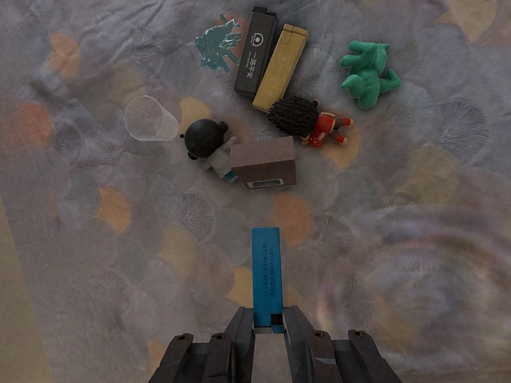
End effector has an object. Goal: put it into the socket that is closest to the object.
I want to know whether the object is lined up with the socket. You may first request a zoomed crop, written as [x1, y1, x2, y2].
[150, 120, 380, 350]
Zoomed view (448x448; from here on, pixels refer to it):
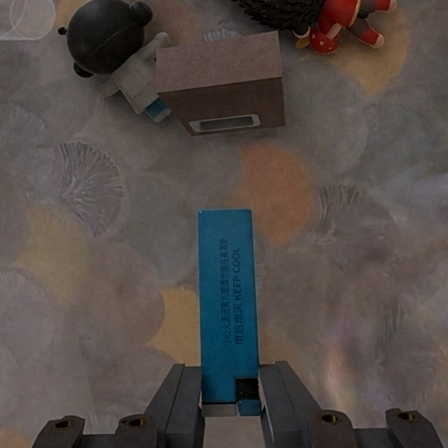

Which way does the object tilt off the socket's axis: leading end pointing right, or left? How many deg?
1° right

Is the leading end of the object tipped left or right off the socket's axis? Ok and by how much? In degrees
1° right

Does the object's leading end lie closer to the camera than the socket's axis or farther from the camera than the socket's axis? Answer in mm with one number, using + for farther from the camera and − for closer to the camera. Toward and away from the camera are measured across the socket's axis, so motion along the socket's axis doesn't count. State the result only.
12

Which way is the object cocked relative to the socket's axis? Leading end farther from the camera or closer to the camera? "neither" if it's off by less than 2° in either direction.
Closer

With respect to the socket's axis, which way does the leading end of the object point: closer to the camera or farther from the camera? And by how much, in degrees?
5° closer

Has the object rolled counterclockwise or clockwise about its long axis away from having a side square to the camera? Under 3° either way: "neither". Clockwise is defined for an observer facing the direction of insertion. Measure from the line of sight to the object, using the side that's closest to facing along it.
neither

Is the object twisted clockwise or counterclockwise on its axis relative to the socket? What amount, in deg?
9° clockwise

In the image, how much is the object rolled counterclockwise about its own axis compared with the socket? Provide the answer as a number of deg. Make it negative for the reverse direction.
-9

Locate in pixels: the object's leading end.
(224, 209)

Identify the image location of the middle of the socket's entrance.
(224, 123)

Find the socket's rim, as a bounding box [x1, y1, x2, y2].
[194, 115, 254, 131]

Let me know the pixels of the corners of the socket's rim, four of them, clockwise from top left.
(194, 122), (251, 115), (254, 125), (200, 131)

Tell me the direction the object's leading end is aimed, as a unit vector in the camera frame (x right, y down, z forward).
[-0.03, -0.98, 0.21]

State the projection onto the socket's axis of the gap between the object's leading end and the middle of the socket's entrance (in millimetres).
36

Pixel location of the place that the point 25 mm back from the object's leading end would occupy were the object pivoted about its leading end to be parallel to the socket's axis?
(228, 269)

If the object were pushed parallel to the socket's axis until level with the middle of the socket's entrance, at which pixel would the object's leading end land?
(220, 132)
